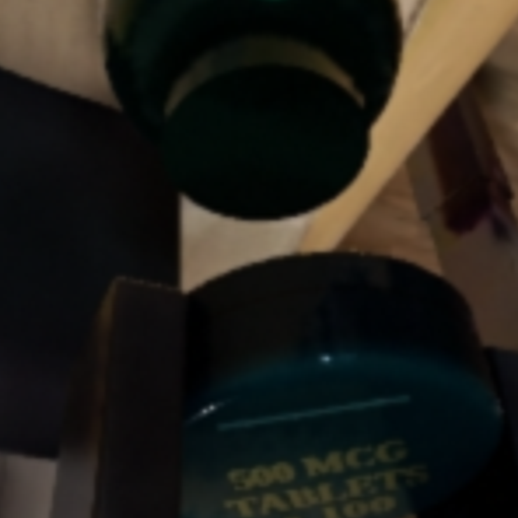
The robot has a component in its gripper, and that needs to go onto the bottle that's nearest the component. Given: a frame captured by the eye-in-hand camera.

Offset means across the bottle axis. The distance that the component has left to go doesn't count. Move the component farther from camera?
No
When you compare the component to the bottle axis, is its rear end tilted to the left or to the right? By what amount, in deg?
0°
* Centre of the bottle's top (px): (267, 150)
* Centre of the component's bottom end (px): (310, 358)
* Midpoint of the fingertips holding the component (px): (311, 352)
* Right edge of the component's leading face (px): (474, 336)
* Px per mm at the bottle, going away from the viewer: 5.1
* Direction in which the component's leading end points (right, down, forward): [-0.14, -0.72, 0.68]
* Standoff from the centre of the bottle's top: 35.0 mm
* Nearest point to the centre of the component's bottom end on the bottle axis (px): (289, 352)
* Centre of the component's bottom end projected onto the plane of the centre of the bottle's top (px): (284, 158)
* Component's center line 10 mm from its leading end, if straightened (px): (320, 435)
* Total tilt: 1°
